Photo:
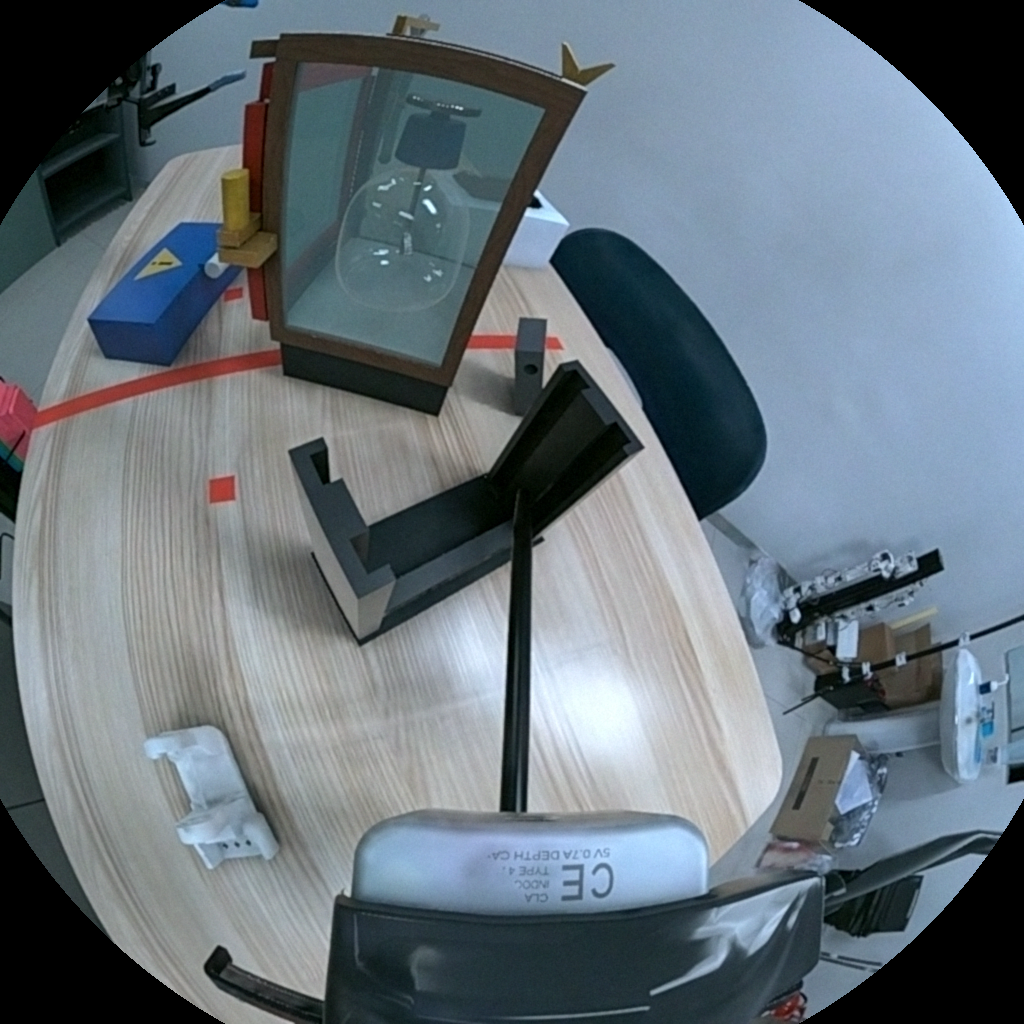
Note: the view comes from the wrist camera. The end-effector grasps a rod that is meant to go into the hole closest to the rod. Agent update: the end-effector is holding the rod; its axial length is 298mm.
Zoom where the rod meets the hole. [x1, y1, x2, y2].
[410, 360, 630, 580]
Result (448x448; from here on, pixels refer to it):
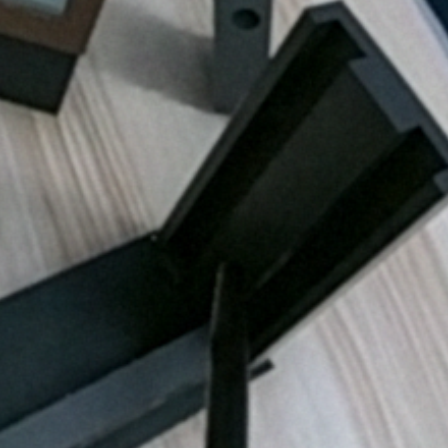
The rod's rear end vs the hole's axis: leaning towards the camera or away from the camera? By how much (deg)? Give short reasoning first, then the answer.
If it were straight, the rod would be seen about 60° from end-on
It's seen about 46° from end-on
Its rear end leans 60 - 46 = 14° towards the camera, so its leading end points away from the camera
=> 14° towards
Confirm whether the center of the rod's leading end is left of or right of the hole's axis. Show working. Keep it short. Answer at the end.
Leading end at [231, 264], hole at [245, 19]
Gap along the axis ≈ 101.7 mm
Pushed straight in, it lands at [255, 31]
Its miss has a component of 10.8 px right
Scale that way ≈ 2.71 px/mm
Offset = 10.8 / 2.71 = 4.0 mm
=> right
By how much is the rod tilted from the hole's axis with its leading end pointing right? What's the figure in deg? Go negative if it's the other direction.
-3
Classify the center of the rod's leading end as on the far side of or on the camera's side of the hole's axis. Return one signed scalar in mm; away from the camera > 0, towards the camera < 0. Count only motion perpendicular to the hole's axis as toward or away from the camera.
5.6
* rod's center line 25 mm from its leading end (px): [230, 328]
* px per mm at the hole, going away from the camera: 2.0
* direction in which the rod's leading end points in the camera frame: [0.04, -0.76, 0.65]
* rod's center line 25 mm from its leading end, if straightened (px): [223, 339]
